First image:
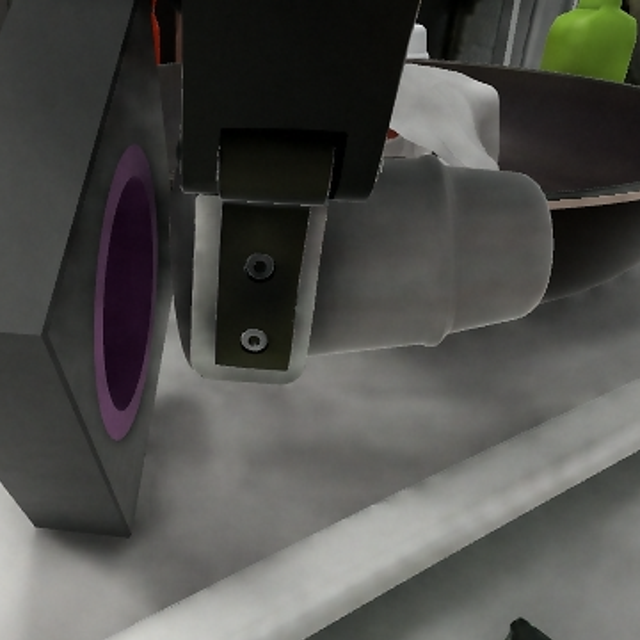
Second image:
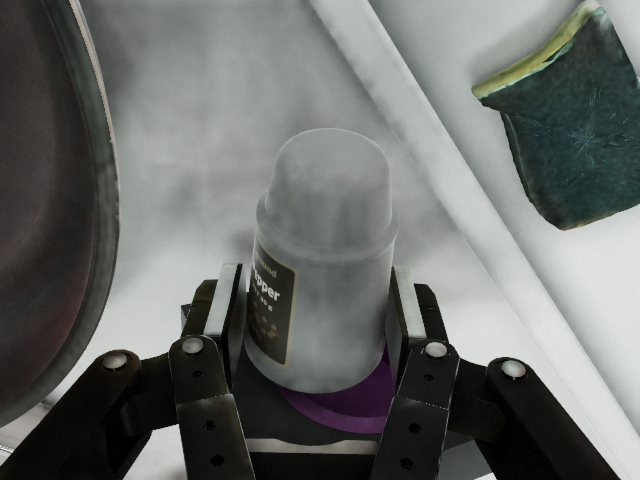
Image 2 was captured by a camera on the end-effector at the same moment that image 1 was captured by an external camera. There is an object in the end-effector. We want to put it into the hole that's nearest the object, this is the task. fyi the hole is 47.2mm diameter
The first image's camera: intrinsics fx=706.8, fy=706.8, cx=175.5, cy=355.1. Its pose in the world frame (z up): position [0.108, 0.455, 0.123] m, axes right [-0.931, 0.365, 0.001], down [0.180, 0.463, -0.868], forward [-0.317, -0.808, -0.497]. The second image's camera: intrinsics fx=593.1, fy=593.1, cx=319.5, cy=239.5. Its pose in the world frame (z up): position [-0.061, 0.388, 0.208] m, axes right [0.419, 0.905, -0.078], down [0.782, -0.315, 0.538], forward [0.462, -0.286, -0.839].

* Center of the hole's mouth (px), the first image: [131, 295]
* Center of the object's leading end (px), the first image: [190, 267]
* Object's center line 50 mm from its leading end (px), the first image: [429, 251]
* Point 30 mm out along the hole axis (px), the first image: [280, 305]
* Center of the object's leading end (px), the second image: [314, 334]
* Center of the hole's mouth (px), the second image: [356, 361]
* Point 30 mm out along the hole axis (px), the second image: [368, 291]
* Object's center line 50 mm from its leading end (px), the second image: [327, 214]
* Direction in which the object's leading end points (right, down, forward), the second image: [-0.08, 0.76, 0.65]
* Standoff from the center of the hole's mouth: 10.0 mm
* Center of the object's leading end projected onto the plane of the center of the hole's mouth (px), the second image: [311, 356]
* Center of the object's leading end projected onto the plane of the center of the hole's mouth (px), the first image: [145, 264]
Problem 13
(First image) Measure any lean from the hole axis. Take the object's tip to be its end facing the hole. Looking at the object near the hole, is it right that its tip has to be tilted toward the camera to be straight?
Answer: Yes
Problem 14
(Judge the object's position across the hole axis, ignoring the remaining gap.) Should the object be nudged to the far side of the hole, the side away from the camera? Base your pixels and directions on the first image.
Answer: No
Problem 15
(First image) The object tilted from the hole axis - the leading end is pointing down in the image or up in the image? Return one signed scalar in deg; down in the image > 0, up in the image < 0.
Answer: 7
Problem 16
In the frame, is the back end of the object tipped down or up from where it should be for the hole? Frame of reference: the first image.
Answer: up
